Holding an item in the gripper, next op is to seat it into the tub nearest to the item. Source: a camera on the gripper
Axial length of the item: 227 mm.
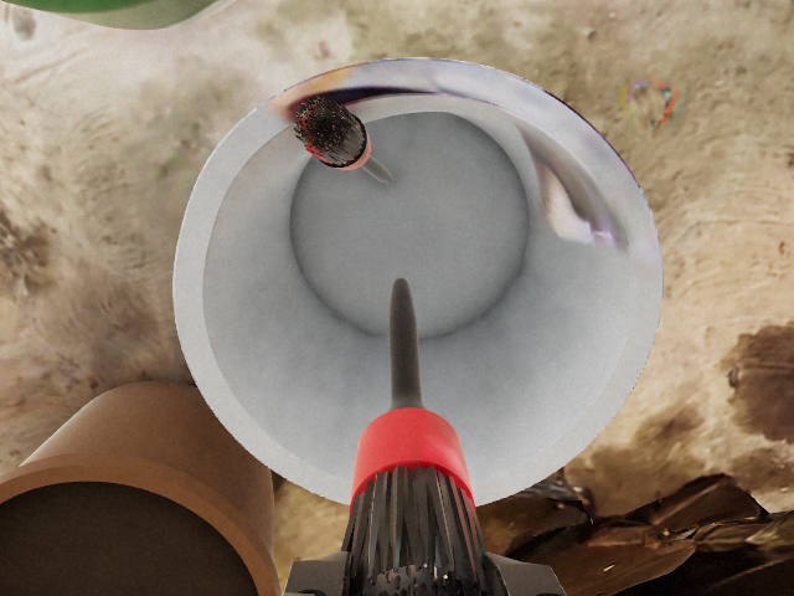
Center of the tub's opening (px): (419, 301)
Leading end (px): (400, 282)
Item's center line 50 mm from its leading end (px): (403, 327)
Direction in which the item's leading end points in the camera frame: [-0.02, -0.36, 0.93]
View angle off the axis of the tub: 20 deg
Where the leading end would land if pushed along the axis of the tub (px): (399, 259)
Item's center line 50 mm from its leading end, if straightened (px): (403, 324)
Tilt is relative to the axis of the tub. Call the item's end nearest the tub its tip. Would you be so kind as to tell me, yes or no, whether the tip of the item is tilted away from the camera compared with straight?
No
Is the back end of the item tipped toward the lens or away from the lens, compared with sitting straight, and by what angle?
Away from the lens, 2°
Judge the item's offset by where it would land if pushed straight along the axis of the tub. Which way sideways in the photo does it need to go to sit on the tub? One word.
right
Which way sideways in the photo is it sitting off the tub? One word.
left
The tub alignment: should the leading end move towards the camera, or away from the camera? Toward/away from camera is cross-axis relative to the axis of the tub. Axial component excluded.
Away
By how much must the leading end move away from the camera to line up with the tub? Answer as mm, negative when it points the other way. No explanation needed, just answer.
+21
